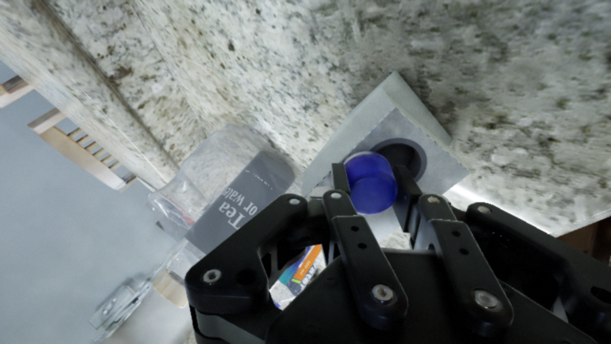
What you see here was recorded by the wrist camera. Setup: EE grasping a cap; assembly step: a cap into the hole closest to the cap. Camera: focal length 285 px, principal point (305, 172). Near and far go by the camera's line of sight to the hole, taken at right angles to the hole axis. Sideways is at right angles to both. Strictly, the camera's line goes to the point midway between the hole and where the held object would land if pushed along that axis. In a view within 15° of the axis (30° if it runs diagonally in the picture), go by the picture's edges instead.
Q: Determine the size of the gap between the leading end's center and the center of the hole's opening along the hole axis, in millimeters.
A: 1.8 mm
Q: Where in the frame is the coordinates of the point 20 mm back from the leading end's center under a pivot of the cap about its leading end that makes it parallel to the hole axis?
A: (370, 193)
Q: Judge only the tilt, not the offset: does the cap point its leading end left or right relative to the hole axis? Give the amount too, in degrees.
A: Right, 0.2°
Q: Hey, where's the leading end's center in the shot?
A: (365, 173)
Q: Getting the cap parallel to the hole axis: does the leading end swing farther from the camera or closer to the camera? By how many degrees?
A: Closer, 1.4°
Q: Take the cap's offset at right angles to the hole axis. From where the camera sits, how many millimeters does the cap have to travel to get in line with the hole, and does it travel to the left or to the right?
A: 17.2 mm, to the right
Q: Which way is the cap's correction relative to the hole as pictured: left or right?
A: Right
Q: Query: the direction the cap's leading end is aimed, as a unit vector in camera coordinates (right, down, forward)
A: [0.05, -0.52, 0.85]
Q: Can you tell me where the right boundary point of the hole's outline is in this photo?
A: (420, 158)
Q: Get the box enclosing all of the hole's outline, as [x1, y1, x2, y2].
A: [366, 143, 421, 188]
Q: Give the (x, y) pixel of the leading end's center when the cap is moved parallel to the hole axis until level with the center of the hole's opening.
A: (364, 171)
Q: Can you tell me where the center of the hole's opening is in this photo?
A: (393, 167)
